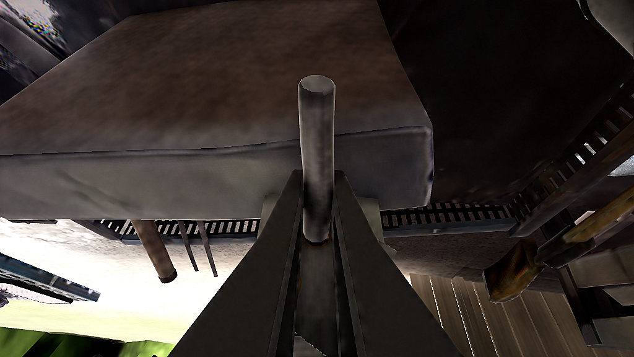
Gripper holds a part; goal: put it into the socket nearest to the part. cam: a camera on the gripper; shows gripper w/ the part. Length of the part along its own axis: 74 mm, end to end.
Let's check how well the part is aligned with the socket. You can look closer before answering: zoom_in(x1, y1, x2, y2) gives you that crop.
zoom_in(260, 180, 360, 280)
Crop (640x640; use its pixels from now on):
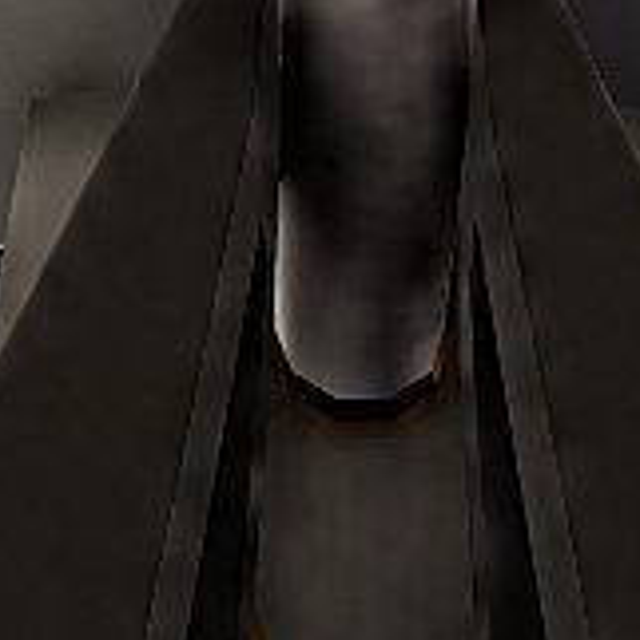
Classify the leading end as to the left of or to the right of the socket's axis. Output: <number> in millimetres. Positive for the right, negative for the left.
-0.1
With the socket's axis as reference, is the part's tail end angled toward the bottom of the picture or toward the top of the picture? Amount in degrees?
Up, 10 deg
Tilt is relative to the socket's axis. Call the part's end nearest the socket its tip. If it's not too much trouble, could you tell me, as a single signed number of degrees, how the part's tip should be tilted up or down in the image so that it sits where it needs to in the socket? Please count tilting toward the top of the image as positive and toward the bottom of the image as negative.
+10°
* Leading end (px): (359, 332)
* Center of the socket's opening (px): (360, 342)
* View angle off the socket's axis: 15 deg
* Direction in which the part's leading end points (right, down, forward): [-0.02, 0.61, 0.80]
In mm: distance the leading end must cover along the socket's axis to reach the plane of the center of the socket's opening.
Hard to tell from nearly end-on: roughly 0 to 7 mm. A side view would help.
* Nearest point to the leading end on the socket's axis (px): (361, 324)
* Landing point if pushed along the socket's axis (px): (358, 349)
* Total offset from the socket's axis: 0.6 mm
